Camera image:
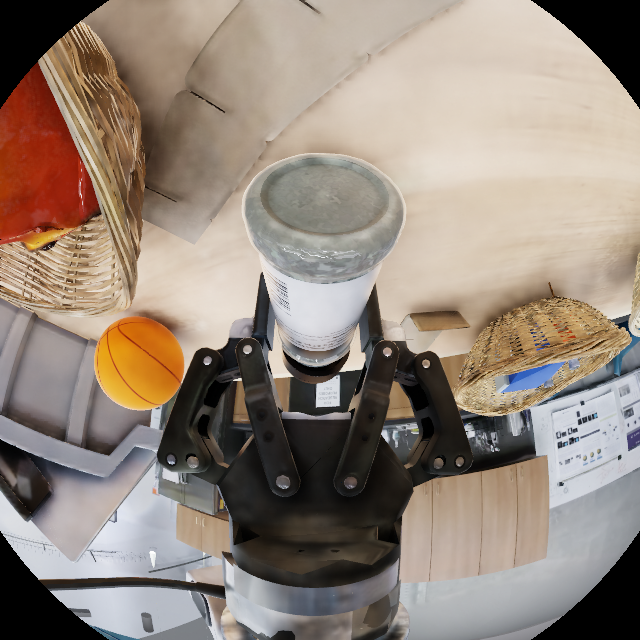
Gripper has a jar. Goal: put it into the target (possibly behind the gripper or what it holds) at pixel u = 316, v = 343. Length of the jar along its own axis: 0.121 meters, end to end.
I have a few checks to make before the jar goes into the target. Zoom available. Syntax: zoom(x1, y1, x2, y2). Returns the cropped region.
zoom(170, 120, 510, 460)
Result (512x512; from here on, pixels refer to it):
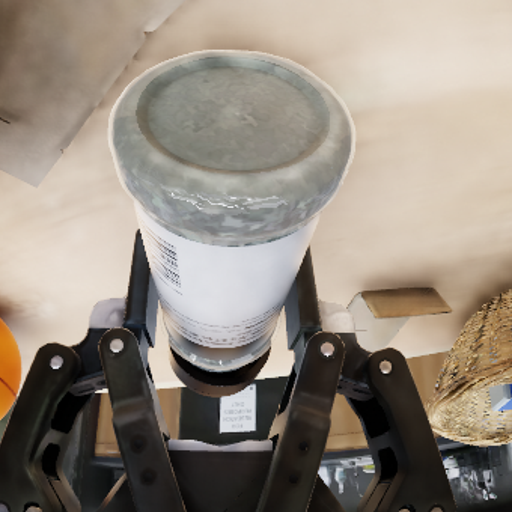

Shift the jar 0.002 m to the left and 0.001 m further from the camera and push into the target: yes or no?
No. That move goes the wrong way. Tilt the jar's back end 5° to the right and 7° further from the camera, pivoting on its leading end. Move the jar 0.002 m to the right and 0.001 m further from the camera. Then slide it straight in.

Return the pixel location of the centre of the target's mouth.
(220, 336)

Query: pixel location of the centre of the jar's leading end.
(219, 328)

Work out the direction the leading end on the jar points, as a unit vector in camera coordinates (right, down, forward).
[-0.04, 0.41, 0.91]

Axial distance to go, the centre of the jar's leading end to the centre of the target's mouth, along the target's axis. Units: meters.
0.009 m

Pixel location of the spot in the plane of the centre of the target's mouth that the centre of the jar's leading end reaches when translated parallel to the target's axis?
(216, 336)

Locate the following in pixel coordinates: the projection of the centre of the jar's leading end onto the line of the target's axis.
(223, 328)
